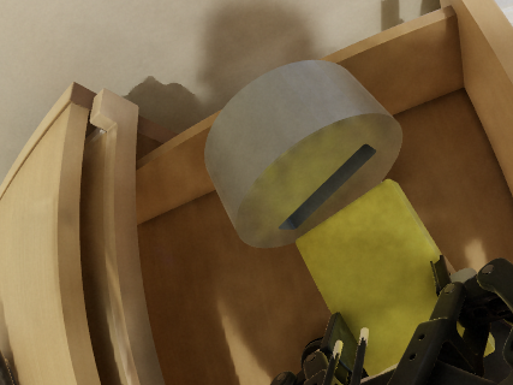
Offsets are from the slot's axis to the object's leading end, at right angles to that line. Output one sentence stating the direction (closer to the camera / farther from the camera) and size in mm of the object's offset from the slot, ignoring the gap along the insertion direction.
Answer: The object is 14.3 mm farther from the camera.
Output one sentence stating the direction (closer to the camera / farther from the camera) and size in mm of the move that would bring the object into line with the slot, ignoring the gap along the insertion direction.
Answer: Move it 14.3 mm closer to the camera.
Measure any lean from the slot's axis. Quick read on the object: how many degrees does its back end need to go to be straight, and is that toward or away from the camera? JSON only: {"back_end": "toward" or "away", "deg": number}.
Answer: {"back_end": "toward", "deg": 4.9}
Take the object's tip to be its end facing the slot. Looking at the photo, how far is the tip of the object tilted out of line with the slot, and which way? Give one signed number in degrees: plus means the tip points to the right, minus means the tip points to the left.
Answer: 7.5°
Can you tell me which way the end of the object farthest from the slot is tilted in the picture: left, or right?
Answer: Left
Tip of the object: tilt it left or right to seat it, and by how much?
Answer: Left by 7.5°
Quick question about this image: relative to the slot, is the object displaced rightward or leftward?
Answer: It's displaced rightward.
